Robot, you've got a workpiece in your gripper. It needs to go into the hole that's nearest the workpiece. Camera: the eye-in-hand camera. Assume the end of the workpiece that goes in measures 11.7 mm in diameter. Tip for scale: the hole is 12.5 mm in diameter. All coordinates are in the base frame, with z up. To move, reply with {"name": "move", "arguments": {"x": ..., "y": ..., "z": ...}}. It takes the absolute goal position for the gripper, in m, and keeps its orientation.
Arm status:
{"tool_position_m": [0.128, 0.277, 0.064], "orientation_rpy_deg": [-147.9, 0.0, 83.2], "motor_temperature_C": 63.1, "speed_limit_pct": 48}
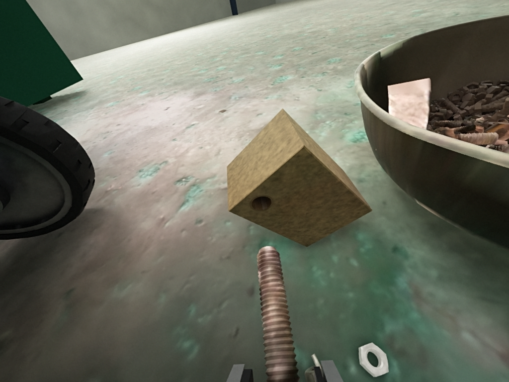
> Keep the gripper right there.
{"name": "move", "arguments": {"x": 0.128, "y": 0.277, "z": 0.064}}
